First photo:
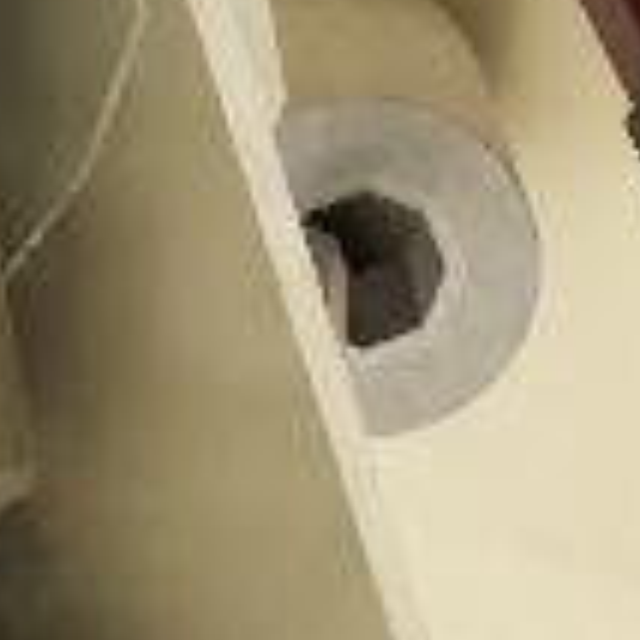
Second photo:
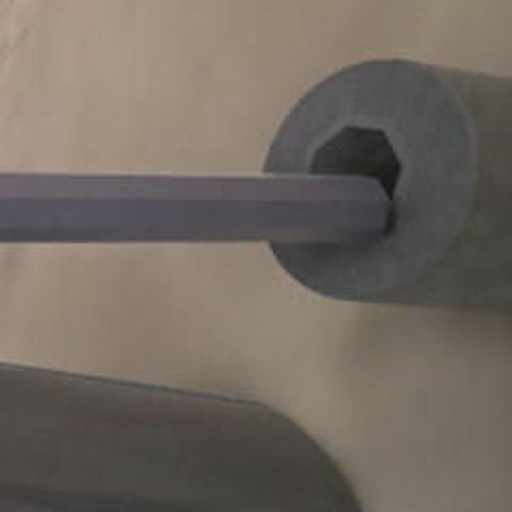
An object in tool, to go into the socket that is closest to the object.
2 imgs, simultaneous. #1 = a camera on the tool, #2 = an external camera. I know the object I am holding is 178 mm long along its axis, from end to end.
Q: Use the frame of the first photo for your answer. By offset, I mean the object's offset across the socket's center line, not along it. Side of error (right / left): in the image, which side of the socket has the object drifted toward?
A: Left
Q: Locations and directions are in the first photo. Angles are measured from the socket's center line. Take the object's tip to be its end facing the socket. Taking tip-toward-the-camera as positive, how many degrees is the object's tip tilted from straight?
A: -5 degrees
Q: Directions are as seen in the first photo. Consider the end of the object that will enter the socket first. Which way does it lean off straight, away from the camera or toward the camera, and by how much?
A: Away from the camera, 5°
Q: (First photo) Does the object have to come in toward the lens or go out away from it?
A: out
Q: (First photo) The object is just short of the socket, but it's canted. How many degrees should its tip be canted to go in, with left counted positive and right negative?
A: +4°
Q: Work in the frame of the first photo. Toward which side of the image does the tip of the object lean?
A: Right
